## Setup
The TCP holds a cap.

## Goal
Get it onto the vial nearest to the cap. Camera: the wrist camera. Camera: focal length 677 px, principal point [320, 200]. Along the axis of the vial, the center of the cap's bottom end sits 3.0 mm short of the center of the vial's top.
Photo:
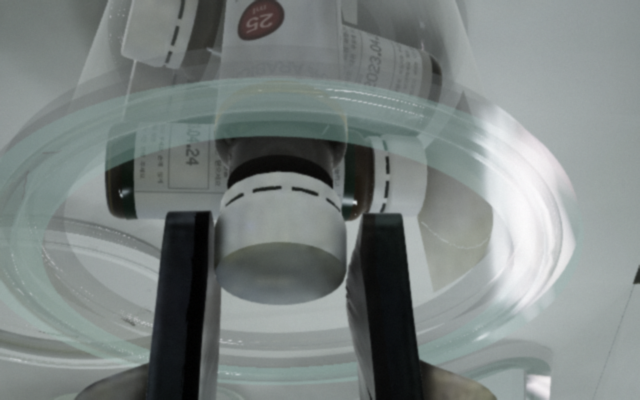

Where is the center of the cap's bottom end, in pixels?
[281, 207]
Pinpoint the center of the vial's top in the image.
[280, 188]
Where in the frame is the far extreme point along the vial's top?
[279, 217]
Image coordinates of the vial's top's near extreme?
[280, 154]
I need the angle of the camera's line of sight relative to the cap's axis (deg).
55.5
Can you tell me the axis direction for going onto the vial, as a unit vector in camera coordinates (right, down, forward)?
[-0.02, -0.82, 0.57]
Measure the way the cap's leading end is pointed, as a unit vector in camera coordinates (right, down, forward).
[-0.03, -0.82, 0.58]
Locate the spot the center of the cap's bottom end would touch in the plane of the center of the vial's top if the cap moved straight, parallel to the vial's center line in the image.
[281, 193]
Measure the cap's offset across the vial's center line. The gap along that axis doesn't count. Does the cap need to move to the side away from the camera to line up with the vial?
No
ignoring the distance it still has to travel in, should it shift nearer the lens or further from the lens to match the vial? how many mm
nearer the lens, 1.6 mm
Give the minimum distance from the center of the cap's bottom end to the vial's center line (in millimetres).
1.6
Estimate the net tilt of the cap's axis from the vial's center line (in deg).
0.6
